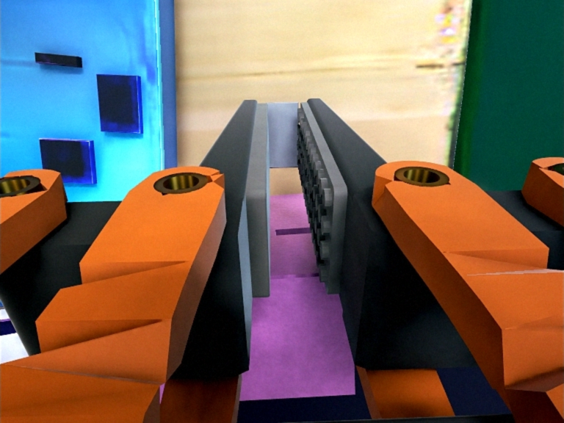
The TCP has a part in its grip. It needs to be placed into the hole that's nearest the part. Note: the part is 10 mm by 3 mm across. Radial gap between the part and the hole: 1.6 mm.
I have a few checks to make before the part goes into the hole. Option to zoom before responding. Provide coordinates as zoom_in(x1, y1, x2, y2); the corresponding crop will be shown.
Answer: zoom_in(200, 80, 410, 290)
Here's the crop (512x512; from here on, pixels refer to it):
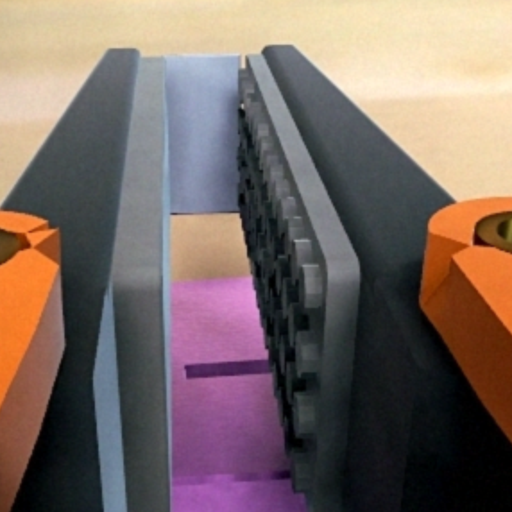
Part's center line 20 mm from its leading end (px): (200, 54)
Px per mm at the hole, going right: 7.6
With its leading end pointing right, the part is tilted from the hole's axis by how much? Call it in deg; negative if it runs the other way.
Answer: -3
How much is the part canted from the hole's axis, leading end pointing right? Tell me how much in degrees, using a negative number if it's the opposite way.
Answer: -3
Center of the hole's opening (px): (233, 368)
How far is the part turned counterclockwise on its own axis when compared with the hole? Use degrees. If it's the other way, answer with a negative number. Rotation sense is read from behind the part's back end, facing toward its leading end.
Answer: 3
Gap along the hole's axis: 20.2 mm
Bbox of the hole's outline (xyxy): [183, 358, 286, 379]
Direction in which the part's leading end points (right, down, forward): [0.02, 0.97, 0.24]
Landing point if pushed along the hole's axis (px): (214, 358)
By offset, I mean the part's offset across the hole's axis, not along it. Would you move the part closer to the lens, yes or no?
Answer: Yes
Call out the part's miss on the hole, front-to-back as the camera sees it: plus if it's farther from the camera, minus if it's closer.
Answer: +4.9 mm
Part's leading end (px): (203, 212)
